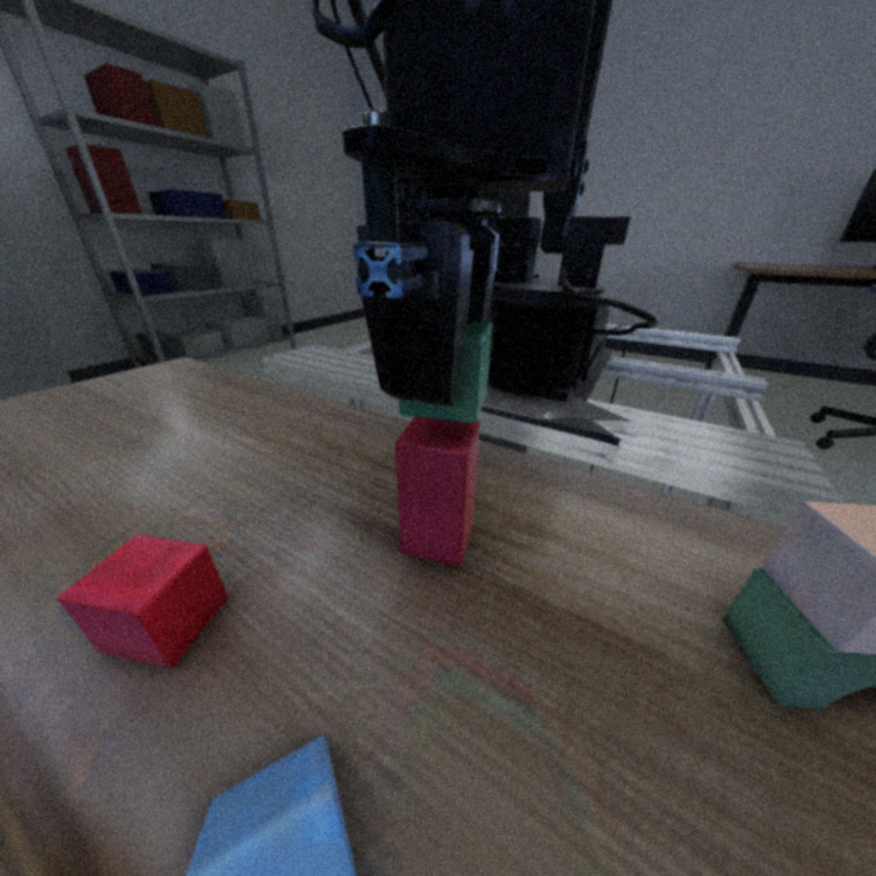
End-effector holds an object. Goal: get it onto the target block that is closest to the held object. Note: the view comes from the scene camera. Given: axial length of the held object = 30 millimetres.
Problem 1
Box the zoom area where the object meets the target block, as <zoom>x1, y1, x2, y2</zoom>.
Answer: <zoom>360, 320, 550, 510</zoom>
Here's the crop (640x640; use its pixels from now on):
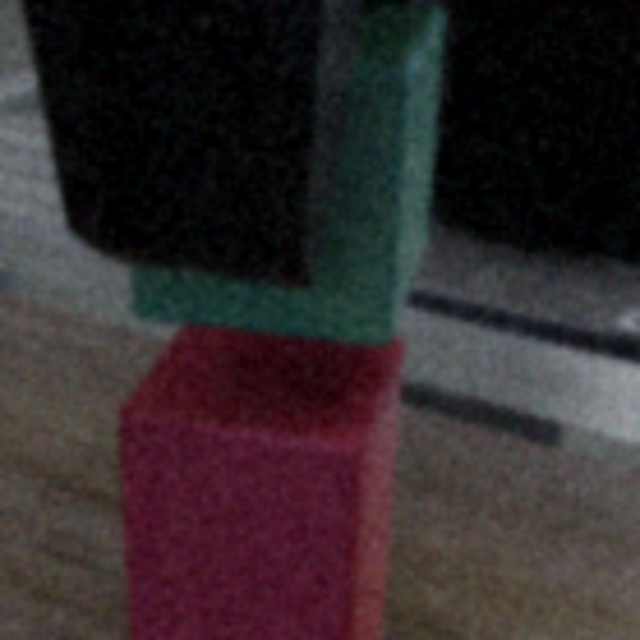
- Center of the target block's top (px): x=269, y=368
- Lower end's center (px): x=288, y=282
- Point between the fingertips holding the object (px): x=265, y=202
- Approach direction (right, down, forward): [-0.01, 0.87, 0.49]
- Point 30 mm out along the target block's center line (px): x=273, y=127
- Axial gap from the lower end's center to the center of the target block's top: 10.9 mm
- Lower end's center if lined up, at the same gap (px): x=270, y=287
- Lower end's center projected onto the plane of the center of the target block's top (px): x=286, y=363

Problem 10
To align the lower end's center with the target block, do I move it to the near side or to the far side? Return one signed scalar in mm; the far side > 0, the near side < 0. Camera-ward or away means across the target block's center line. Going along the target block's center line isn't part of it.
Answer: -1.5
